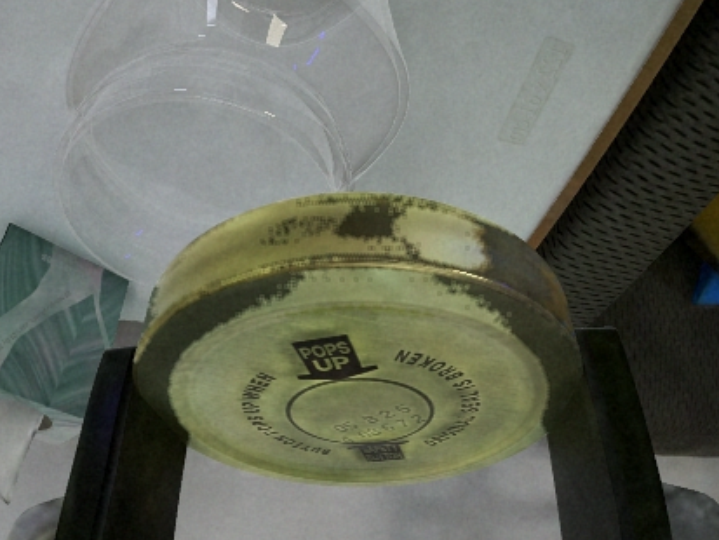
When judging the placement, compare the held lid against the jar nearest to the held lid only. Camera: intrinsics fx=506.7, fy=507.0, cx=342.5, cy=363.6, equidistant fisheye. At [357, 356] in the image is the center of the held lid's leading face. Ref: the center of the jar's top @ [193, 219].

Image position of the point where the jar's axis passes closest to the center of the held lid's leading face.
[162, 354]

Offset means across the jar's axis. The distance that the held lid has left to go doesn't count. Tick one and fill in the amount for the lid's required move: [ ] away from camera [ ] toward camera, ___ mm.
Away from camera, 6.9 mm

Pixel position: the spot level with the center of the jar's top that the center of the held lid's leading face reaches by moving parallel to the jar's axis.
[359, 216]

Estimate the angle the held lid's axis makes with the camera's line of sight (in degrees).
57°

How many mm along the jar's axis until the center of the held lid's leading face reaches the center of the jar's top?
29.6 mm

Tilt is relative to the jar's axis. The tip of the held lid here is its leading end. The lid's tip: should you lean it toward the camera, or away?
toward

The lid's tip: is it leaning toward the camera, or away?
away

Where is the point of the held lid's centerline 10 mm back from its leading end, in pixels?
[357, 414]

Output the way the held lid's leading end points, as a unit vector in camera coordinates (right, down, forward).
[0.02, -0.85, 0.53]
